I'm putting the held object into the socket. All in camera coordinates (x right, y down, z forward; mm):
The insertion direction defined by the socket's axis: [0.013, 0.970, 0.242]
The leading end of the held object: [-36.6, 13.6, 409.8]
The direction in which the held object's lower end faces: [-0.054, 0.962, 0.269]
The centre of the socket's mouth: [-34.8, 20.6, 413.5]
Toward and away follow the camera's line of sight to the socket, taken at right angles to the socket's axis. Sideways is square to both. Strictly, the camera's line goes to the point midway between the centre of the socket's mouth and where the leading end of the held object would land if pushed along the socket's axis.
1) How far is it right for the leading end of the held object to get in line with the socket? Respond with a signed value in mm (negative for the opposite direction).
1.8

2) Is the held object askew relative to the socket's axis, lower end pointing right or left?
left

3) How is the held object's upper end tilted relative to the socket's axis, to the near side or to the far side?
near side

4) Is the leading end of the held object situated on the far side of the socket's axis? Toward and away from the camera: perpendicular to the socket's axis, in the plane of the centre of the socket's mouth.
no
